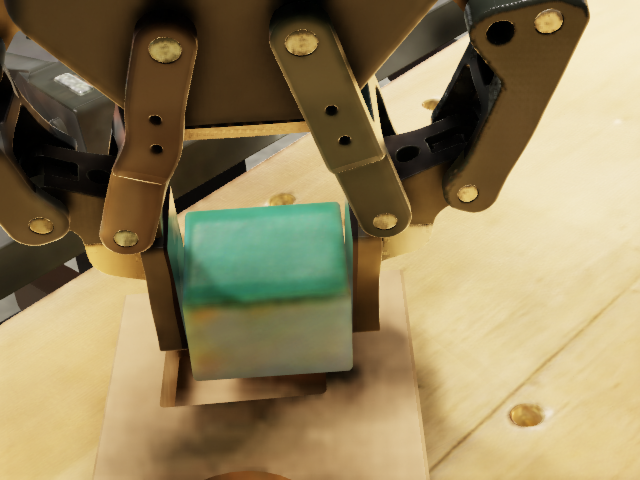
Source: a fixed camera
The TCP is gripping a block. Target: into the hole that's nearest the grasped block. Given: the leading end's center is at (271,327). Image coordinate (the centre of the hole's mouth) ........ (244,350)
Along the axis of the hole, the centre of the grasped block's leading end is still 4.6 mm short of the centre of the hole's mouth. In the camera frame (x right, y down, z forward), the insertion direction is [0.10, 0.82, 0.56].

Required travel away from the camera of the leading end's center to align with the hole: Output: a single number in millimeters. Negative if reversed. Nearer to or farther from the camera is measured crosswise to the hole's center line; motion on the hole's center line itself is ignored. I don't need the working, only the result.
-2
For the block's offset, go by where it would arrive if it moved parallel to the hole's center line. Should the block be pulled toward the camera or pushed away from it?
pulled
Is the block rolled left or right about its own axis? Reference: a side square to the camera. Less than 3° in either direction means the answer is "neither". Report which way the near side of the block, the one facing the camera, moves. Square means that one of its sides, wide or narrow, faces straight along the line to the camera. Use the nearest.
neither
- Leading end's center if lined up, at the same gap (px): (242,336)
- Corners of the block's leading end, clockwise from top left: (195,285), (342,275), (353,372), (192,384)
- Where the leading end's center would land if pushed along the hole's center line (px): (273,341)
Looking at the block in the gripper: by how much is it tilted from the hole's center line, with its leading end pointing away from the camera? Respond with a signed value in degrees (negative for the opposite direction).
5
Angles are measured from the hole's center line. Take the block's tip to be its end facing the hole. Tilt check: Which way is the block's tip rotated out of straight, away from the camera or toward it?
The tip is rotated 5° away from the camera.
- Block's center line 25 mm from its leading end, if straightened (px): (258,247)
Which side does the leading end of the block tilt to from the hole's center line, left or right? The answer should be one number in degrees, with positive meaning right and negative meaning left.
-3
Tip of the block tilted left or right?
Left
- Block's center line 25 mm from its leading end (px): (264,252)
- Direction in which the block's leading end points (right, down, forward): [0.04, 0.78, 0.63]
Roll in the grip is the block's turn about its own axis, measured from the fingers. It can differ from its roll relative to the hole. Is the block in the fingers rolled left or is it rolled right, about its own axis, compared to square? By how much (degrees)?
0°
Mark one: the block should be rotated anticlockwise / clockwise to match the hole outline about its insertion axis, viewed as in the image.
clockwise
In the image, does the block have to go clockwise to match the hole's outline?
Yes.
